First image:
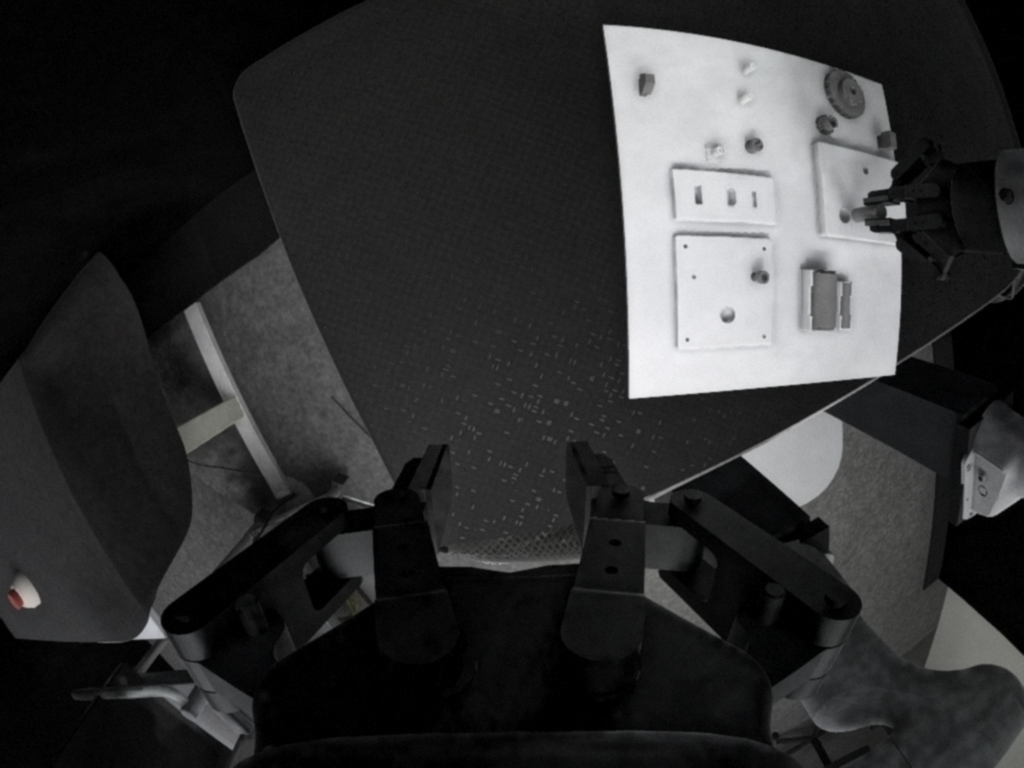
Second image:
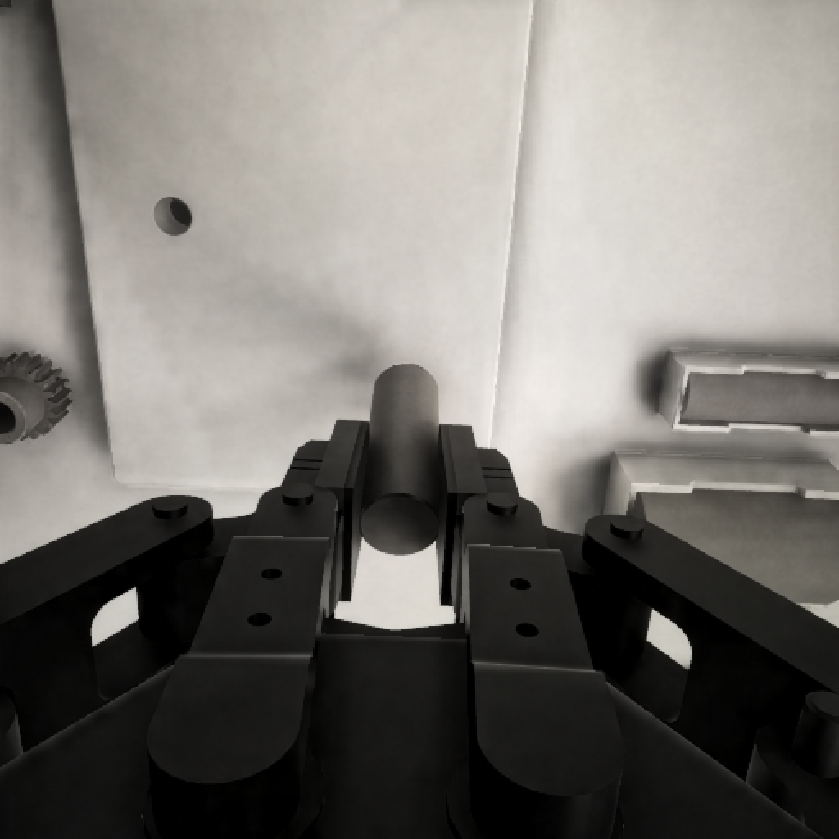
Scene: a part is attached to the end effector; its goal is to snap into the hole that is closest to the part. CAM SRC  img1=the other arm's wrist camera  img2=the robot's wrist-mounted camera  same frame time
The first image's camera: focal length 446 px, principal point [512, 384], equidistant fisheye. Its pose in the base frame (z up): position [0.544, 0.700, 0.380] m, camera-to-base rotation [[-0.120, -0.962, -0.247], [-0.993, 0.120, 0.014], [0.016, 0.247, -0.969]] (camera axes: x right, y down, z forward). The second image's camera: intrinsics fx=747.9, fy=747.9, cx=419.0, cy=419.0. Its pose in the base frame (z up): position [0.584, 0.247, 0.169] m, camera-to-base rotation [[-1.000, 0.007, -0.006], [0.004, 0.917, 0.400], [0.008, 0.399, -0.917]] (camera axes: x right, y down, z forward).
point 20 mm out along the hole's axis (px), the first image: [856, 214]
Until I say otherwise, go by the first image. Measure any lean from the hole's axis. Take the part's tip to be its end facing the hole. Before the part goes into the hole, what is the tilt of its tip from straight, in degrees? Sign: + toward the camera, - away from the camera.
-10°
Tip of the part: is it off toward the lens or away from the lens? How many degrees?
Away from the lens, 10°
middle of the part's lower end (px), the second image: [405, 391]
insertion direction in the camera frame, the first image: [-0.02, -0.25, 0.97]
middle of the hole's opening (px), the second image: [405, 393]
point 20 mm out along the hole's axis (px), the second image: [405, 423]
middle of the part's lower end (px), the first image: [856, 215]
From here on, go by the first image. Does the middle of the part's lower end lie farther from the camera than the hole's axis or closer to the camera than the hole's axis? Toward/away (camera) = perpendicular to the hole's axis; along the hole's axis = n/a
farther
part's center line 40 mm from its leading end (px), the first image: [876, 212]
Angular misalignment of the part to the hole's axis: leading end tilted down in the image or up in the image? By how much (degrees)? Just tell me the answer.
down, 2°
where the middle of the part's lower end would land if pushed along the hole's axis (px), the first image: [848, 216]
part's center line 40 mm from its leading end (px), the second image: [400, 495]
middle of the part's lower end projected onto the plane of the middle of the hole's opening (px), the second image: [406, 372]
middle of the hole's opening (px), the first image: [844, 215]
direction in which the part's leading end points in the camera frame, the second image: [0.01, -0.56, 0.83]
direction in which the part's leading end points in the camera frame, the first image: [0.17, -0.25, 0.95]
